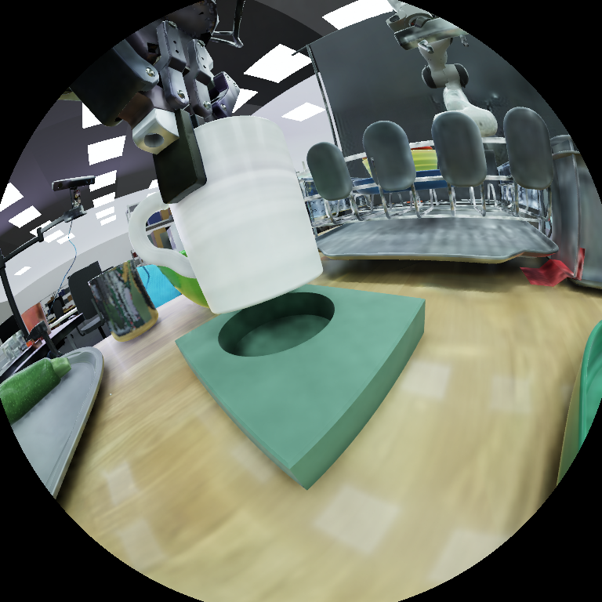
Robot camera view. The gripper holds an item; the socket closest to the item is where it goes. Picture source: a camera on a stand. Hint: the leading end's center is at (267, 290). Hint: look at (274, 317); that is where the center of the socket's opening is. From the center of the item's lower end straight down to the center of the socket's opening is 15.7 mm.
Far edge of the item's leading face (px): (265, 284)
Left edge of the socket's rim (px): (218, 335)
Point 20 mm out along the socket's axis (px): (263, 285)
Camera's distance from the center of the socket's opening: 12.2 cm
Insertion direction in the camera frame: [0.23, 0.89, 0.39]
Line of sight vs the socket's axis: 65°
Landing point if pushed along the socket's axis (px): (275, 315)
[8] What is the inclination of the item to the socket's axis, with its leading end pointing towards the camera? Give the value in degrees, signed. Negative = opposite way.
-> +11
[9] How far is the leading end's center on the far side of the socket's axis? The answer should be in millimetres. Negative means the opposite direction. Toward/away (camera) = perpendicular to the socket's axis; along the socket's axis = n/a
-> +3
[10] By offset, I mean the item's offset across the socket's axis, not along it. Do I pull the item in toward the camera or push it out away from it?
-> Pull it in toward the camera, 3 mm.
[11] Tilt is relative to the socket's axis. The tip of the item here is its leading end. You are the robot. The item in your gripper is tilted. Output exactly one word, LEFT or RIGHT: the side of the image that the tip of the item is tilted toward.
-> RIGHT
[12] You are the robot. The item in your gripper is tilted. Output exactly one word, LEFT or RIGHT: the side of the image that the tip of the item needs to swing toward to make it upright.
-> LEFT
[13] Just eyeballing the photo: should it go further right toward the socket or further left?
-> It should go further left.
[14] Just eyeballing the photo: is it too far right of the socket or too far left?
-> It's too far right.
